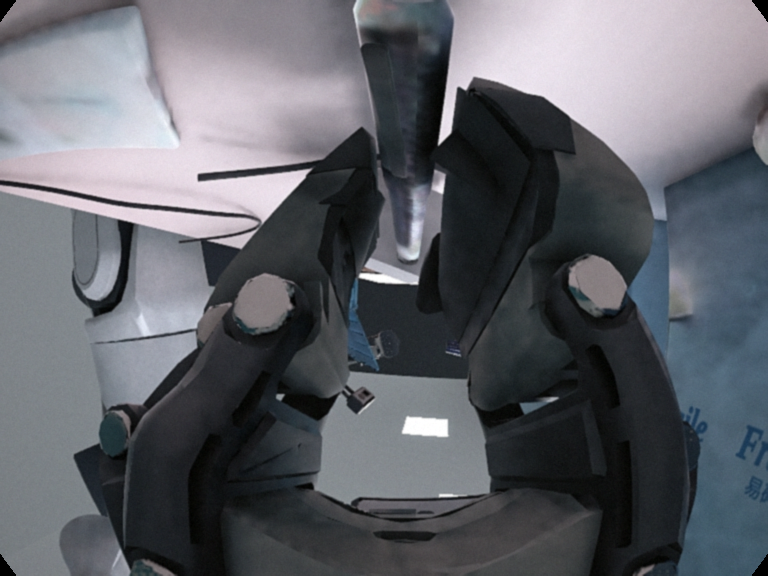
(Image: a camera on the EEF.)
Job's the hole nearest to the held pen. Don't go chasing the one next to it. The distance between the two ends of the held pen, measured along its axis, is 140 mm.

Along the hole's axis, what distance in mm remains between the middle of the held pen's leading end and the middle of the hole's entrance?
Unclear from nearly end-on: roughly 0 to 11 mm. A side view would help.
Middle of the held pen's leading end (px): (408, 257)
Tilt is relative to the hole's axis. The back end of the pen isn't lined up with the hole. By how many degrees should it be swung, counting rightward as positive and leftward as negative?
+12°
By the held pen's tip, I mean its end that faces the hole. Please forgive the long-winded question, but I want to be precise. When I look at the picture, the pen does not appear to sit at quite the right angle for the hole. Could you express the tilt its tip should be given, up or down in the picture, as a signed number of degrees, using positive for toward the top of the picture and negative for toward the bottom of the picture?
+6°
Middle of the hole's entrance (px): (407, 257)
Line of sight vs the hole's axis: 13°
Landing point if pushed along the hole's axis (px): (407, 257)
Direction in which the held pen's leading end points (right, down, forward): [0.08, 0.12, 0.99]
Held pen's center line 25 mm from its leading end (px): (407, 244)
